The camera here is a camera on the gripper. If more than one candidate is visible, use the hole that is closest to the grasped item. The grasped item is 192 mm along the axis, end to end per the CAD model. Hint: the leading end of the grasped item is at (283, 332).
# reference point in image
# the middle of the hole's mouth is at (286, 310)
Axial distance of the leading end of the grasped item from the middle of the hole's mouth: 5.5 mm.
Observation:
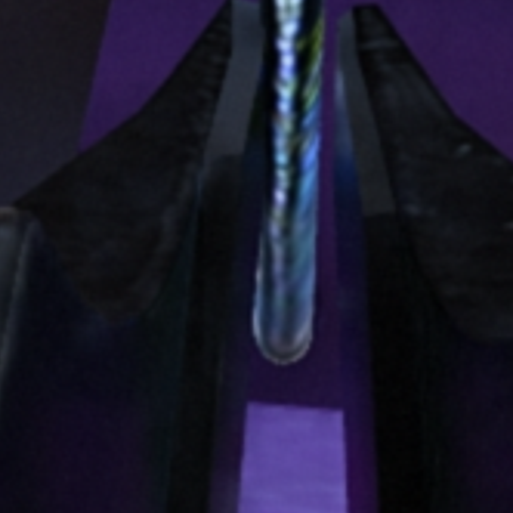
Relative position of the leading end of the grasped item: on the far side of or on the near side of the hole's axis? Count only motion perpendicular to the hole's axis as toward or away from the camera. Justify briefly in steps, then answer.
Leading end at (283, 332), hole at (286, 310)
Gap along the axis ≈ 5.5 mm
Pushed straight in, it lands at (282, 351)
Its miss has a component of 41.7 px to the near side
Scale that way ≈ 6.58 px/mm
Offset = 41.7 / 6.58 = 6.3 mm
Answer: Near side
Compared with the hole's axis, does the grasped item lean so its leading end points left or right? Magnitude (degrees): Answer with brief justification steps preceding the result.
Leading end at (283, 332)
50 mm back along its center line: (299, 110)
If it were straight, that would be at (295, 108)
The difference has a component of 3.6 px right
At about 9.03 px/mm, that's 3.6 / 9.03 = 0.4 mm
Its tail end leans asin(0.4 / 50) = 0° that way
Answer: 0°
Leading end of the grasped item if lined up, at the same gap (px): (287, 290)
